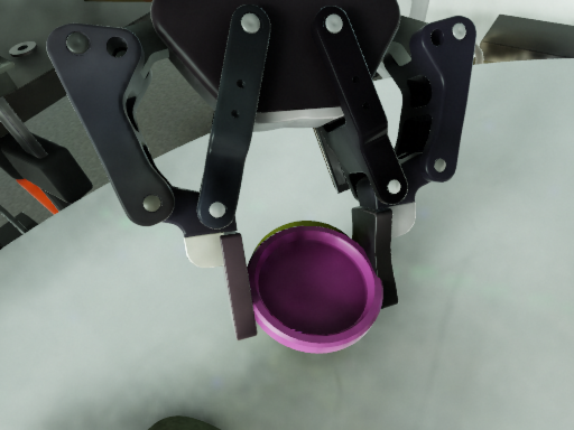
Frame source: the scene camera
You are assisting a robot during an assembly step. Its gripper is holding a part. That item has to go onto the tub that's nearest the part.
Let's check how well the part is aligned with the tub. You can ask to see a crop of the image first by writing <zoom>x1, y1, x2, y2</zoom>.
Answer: <zoom>170, 160, 440, 430</zoom>
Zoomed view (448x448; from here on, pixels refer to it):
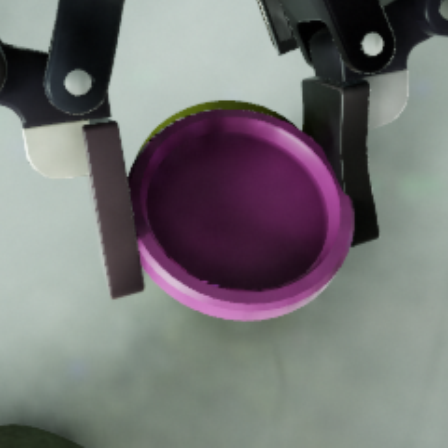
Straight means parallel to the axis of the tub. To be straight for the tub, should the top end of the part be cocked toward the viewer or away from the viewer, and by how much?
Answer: Toward the viewer, 2.5°
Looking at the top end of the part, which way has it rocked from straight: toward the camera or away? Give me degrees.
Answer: Away from the camera, 2.5°
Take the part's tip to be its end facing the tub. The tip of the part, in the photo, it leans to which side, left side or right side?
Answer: left
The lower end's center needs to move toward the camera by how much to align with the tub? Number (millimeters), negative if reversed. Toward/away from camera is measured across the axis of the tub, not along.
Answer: -12.1
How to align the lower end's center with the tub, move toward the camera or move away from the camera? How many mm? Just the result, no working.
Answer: 12.1 mm away
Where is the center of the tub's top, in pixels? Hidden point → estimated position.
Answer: (225, 175)
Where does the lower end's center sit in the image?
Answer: (236, 209)
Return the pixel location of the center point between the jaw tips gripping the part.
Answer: (238, 261)
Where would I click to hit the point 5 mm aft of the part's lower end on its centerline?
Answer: (239, 198)
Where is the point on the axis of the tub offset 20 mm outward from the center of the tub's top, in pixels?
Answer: (220, 129)
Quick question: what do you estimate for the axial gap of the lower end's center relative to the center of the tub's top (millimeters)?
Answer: 5.2
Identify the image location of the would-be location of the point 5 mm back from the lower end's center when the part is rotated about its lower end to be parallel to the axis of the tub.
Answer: (235, 199)
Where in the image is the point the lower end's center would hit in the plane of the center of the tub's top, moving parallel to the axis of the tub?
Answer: (236, 220)
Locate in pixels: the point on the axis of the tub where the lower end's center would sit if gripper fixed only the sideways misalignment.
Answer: (224, 164)
